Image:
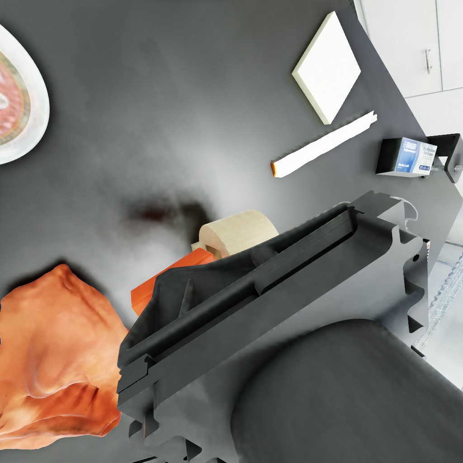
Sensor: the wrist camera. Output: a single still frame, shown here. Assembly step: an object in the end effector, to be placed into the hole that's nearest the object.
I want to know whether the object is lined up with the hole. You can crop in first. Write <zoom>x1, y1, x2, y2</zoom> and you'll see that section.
<zoom>150, 220, 250, 320</zoom>
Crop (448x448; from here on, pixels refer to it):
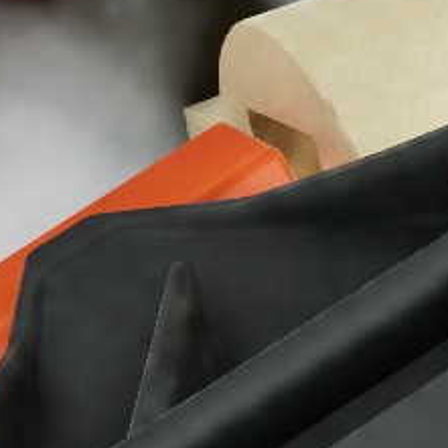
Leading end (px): (288, 201)
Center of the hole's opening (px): (298, 198)
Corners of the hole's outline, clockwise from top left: (245, 106), (313, 136), (357, 301), (285, 250)
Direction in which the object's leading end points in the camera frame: [0.79, -0.51, 0.33]
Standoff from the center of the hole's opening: 5 mm
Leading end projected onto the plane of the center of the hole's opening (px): (312, 191)
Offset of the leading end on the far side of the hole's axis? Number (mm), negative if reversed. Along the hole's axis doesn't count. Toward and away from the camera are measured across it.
-9
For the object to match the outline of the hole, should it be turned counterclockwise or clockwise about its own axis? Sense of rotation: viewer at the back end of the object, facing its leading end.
Clockwise
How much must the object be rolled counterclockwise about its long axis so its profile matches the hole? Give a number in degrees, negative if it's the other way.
-2
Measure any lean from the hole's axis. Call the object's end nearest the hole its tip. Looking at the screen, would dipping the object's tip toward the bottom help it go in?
Yes
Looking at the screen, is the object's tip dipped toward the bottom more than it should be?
No
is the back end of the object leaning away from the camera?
yes
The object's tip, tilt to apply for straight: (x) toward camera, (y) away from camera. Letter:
y
